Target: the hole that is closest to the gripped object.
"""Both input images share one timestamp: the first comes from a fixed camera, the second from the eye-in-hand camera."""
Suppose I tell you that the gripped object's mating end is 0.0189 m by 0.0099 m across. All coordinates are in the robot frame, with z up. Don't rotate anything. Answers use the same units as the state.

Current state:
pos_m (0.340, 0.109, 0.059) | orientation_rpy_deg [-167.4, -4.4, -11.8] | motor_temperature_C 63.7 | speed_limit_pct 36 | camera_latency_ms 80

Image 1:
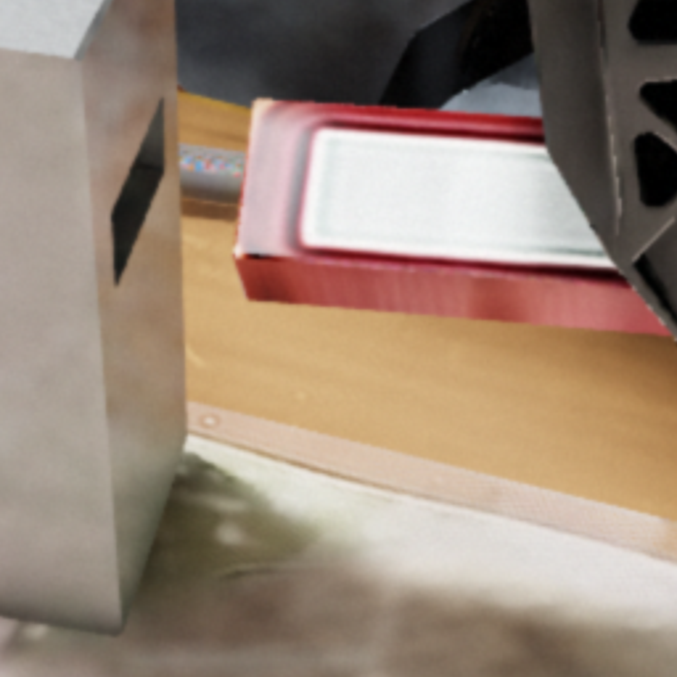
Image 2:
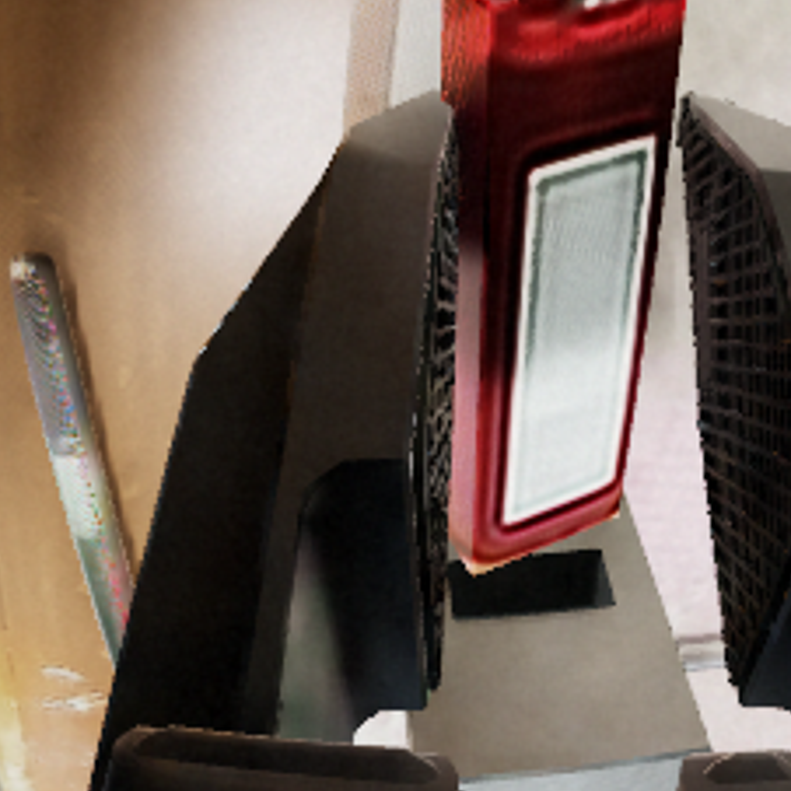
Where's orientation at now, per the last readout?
[-167.4, -4.4, -11.8]

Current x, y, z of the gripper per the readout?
(0.340, 0.109, 0.059)
